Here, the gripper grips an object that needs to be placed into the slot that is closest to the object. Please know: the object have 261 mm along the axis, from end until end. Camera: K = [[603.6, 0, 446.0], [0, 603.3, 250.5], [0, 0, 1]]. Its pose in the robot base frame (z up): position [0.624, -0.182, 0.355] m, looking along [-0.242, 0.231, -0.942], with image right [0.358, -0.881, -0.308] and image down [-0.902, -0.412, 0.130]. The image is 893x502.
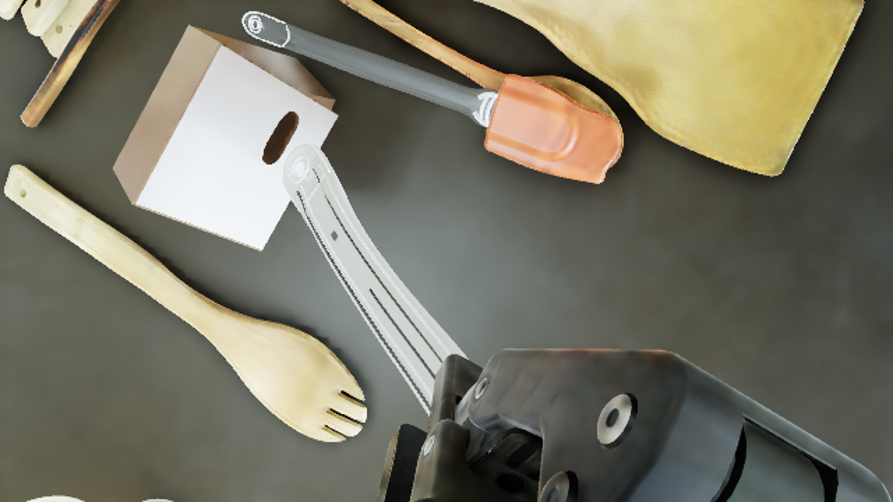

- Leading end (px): [292, 153]
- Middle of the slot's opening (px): [280, 138]
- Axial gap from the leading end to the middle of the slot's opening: 4.2 mm
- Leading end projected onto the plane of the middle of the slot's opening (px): [288, 150]
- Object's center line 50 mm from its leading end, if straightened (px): [343, 193]

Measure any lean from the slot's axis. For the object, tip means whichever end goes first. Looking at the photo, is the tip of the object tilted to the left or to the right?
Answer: To the right.

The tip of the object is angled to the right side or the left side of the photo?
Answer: It is angled to the right side.

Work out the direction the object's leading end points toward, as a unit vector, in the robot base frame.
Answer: [0.20, 0.82, -0.54]

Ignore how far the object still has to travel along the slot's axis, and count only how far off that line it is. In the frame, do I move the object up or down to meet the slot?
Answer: up

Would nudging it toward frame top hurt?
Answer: No

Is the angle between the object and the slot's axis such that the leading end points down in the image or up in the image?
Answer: Up

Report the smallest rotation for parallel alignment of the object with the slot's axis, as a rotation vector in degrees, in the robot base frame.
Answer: [0, 6, 10]
